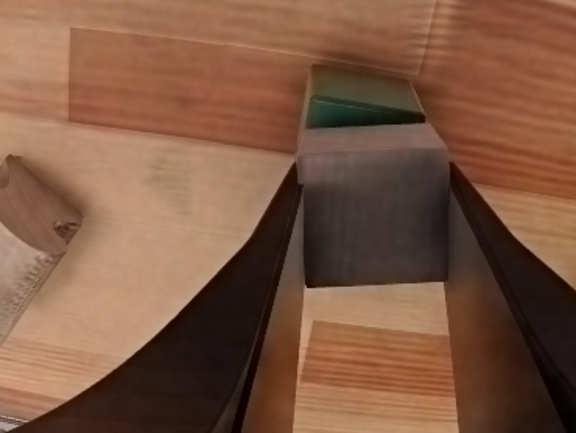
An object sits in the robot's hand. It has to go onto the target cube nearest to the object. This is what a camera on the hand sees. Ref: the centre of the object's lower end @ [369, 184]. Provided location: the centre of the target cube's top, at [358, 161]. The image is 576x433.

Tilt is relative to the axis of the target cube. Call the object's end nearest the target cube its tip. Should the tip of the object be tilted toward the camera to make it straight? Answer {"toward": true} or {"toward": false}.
{"toward": true}
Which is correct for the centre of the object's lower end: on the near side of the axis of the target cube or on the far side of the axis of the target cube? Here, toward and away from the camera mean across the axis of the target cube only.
far side
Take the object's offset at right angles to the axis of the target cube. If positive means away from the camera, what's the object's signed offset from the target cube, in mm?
+4.7 mm
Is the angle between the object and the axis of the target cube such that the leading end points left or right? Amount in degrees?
0 degrees
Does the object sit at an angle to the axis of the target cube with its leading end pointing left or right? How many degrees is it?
0 degrees
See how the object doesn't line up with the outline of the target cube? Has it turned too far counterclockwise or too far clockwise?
counterclockwise
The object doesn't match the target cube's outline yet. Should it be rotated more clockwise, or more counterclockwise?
It should be rotated more clockwise.
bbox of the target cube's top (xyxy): [291, 95, 429, 221]
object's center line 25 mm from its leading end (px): [374, 217]
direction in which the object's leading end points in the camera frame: [0.04, -0.31, 0.95]
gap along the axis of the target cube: 3.9 mm
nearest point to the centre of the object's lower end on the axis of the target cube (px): [359, 168]
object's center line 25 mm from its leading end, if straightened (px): [378, 240]
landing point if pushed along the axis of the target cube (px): [368, 177]
